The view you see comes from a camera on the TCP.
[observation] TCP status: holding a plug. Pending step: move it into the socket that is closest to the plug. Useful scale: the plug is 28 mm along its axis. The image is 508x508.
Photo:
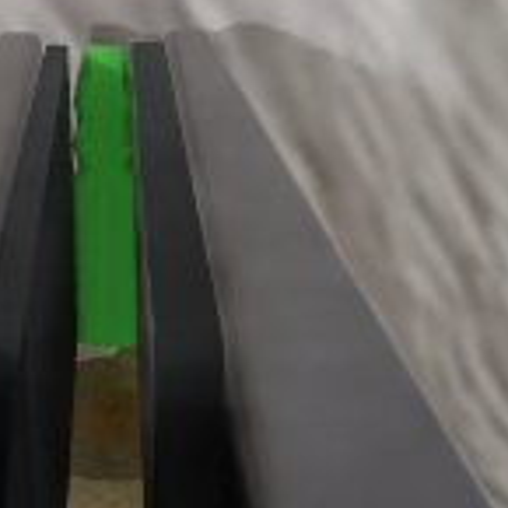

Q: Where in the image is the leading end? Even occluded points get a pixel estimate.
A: (110, 338)
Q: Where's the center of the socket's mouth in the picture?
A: (115, 413)
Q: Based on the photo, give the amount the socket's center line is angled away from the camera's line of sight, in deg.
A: 47°
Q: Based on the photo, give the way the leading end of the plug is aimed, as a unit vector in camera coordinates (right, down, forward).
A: [0.02, 0.99, 0.16]
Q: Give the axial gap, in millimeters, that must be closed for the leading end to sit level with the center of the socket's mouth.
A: 6 mm
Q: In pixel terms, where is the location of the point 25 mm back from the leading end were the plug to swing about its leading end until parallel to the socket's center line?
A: (101, 103)
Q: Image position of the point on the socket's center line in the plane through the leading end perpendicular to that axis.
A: (113, 366)
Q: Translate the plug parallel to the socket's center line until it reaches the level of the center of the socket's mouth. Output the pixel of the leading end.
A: (112, 384)
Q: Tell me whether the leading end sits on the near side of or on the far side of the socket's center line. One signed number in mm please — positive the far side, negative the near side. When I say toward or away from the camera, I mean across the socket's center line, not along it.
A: +4
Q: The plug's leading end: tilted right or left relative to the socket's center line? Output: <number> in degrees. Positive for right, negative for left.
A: -1
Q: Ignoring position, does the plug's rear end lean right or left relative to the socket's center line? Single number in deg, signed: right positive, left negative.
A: +1
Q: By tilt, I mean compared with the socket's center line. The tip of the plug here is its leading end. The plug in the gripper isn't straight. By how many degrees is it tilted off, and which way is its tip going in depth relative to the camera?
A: 23°, tip toward the camera
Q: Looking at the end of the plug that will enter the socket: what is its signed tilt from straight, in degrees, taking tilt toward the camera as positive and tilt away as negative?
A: 23°
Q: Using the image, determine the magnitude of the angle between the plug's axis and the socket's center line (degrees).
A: 23°
